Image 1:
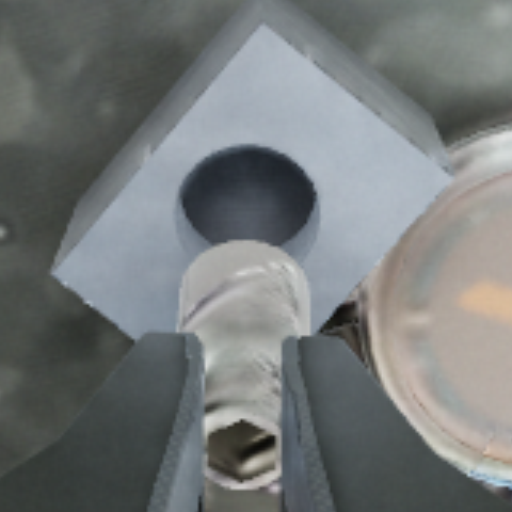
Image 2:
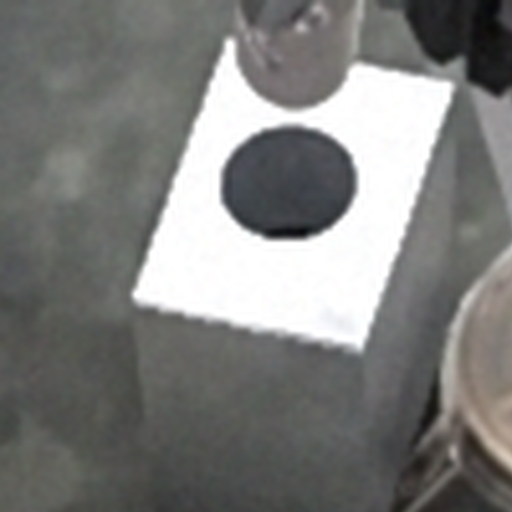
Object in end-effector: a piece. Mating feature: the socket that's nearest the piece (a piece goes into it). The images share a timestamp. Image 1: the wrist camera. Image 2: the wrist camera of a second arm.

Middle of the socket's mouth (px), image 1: (247, 216)
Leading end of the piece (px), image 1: (244, 292)
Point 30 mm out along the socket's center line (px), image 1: (244, 296)
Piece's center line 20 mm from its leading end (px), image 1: (242, 417)
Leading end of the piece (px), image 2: (293, 52)
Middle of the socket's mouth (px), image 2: (288, 182)
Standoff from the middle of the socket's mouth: 18 mm
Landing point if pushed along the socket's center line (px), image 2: (299, 204)
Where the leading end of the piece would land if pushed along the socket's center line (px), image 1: (246, 244)

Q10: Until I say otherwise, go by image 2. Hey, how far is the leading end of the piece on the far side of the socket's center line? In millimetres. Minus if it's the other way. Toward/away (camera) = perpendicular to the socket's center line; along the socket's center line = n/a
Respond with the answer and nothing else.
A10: -3

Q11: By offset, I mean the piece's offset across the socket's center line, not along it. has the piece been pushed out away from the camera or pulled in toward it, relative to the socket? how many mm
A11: pulled in toward the camera, 3 mm

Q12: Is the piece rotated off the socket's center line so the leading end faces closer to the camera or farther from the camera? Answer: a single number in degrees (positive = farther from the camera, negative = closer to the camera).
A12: 15.1

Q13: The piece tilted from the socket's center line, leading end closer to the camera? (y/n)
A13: No

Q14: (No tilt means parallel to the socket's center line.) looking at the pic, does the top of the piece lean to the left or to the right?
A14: right

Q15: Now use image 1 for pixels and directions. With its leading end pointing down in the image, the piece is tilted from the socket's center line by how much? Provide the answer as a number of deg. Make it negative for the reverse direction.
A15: -16.2

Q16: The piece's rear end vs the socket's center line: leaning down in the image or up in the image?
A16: Down
